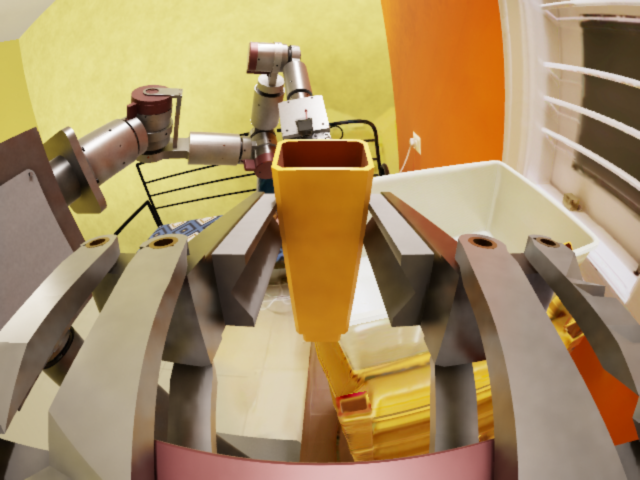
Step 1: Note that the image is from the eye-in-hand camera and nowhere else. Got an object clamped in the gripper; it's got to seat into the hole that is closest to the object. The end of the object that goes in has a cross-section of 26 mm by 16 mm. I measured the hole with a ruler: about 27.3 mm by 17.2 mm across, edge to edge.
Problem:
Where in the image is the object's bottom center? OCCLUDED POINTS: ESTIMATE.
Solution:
(321, 331)
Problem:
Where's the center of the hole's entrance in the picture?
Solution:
(353, 404)
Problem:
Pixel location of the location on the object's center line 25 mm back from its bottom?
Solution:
(321, 315)
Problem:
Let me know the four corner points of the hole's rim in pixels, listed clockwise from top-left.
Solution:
(339, 399), (365, 394), (367, 409), (341, 413)
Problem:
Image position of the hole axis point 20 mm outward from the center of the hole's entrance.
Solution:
(352, 396)
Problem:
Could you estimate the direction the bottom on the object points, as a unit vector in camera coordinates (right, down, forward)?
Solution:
[0.00, 0.68, 0.73]
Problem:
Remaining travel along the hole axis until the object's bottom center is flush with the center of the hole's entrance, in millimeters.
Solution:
Hard to tell at this size: about 116 to 148 mm. A closer look would settle it.
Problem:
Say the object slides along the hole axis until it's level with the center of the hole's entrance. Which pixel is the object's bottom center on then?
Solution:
(340, 401)
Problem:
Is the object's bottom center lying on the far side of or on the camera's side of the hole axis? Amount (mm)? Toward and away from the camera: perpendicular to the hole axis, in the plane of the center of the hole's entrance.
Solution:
7.2 mm to the far side
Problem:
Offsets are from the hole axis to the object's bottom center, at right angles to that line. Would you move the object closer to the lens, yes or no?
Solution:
Yes
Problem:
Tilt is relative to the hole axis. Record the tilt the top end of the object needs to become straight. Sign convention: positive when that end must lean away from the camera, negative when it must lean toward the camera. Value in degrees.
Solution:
15°
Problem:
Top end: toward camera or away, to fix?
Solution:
away
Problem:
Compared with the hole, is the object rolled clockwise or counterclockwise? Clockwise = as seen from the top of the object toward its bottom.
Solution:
clockwise
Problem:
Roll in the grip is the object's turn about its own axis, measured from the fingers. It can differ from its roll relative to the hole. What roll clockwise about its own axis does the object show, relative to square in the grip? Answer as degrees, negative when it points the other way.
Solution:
0
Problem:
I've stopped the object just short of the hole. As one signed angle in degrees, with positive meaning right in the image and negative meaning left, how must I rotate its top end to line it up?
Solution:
-7°
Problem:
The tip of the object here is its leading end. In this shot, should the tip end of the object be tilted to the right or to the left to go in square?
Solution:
It should be tilted to the right.
